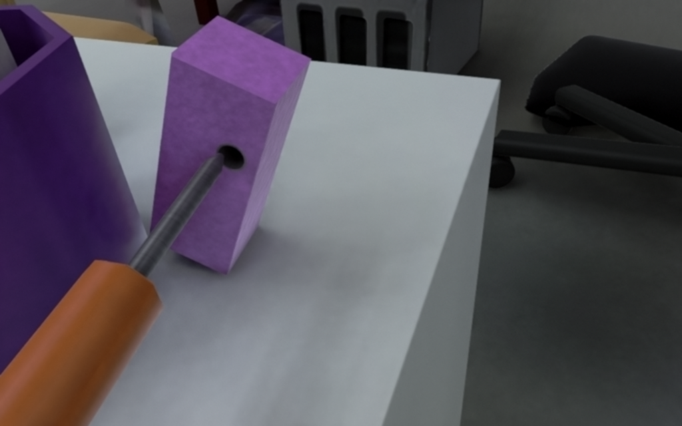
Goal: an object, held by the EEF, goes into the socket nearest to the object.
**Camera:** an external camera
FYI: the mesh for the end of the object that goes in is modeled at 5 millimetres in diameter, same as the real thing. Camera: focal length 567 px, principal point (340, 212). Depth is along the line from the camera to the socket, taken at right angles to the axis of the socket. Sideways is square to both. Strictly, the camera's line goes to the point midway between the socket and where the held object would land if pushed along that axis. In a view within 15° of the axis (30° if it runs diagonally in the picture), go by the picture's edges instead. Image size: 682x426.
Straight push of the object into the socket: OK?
Not yet. Tilt the object's back end 3 degrees left, pivoting on its leading end. Move the object 2.3 mm right and 2.0 mm away from the camera. Then slide it straight in.
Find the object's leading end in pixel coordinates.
(221, 155)
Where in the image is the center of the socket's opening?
(231, 157)
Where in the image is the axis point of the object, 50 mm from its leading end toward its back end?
(112, 305)
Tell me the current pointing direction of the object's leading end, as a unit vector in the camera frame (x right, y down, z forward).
[0.27, -0.66, 0.70]
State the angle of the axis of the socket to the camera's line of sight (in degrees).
44 degrees
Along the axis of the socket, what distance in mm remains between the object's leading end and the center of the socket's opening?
3.7 mm
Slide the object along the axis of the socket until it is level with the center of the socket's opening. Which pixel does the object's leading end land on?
(227, 147)
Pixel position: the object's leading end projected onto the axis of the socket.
(225, 165)
